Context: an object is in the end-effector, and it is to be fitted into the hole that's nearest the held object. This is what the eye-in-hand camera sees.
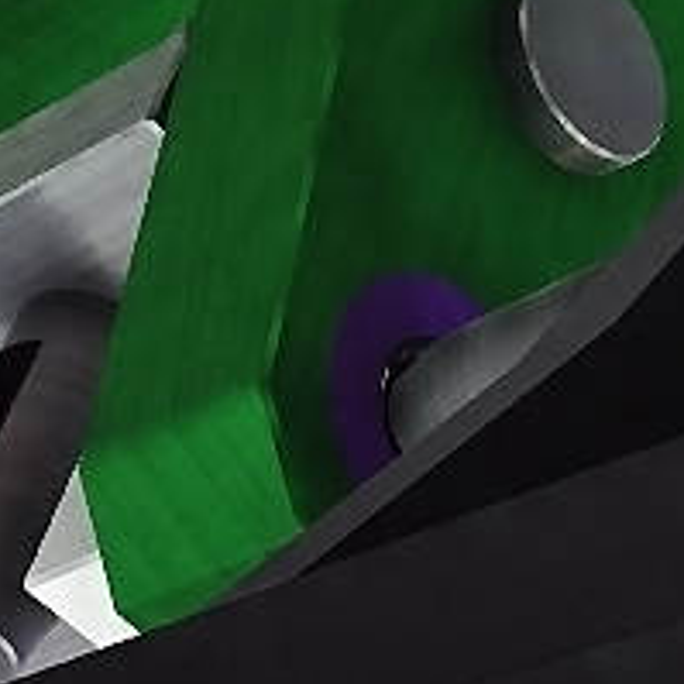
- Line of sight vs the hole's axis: 49.9 deg
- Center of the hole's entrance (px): (442, 422)
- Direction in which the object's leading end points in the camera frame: [-0.75, 0.40, 0.54]
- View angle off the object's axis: 50.0 deg
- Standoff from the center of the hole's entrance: 3 mm
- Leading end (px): (423, 425)

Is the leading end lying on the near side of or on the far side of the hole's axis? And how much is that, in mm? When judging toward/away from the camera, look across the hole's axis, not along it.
Near side, 5 mm

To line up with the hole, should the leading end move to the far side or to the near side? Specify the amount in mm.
Far side, 5 mm
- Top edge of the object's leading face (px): (399, 370)
